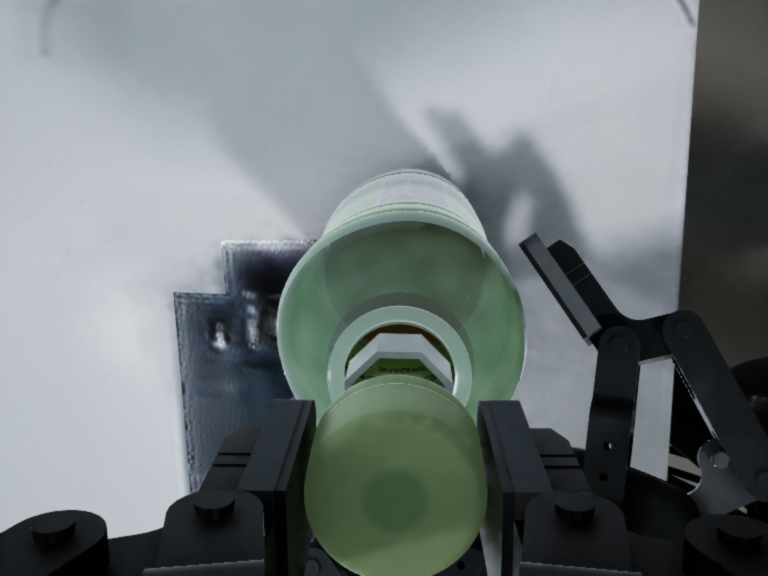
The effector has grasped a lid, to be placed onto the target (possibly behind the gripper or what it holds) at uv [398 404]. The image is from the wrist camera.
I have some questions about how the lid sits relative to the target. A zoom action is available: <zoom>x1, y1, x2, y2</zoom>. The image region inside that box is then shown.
<zoom>300, 286, 590, 576</zoom>
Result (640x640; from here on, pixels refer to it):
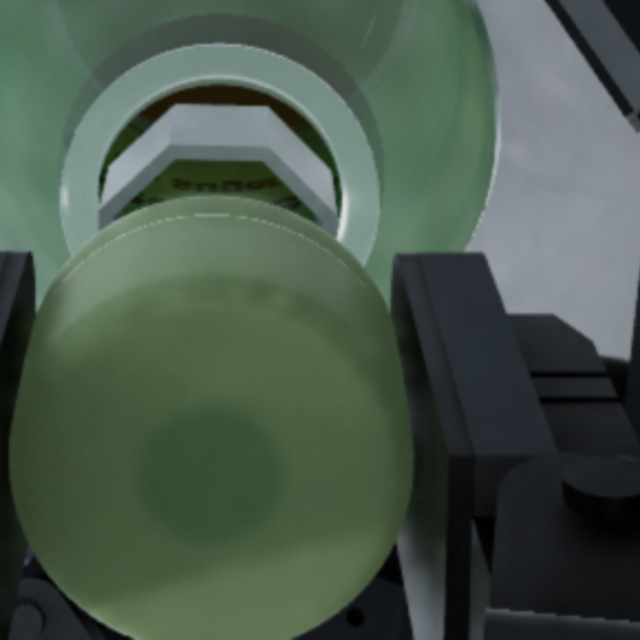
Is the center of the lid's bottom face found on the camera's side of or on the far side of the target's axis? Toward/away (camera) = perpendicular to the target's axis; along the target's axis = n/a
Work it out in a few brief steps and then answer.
Leading end at (213, 373), target at (217, 260)
Gap along the axis ≈ 31.2 mm
Pushed straight on, it lands at (219, 245)
Its miss has a component of 15.5 px towards the camera
Scale that way ≈ 10.22 px/mm
Offset = 15.5 / 10.22 = 1.5 mm
So: Camera's side
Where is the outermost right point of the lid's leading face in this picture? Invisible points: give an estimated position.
(400, 383)
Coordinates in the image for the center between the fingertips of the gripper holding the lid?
(213, 402)
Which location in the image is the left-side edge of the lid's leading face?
(27, 364)
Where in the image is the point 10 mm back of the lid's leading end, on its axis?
(211, 427)
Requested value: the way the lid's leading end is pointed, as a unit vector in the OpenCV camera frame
[0.03, -0.22, 0.98]
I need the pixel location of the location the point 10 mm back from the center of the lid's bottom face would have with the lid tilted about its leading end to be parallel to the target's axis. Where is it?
(211, 426)
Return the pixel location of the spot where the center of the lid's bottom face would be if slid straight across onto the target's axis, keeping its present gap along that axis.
(210, 391)
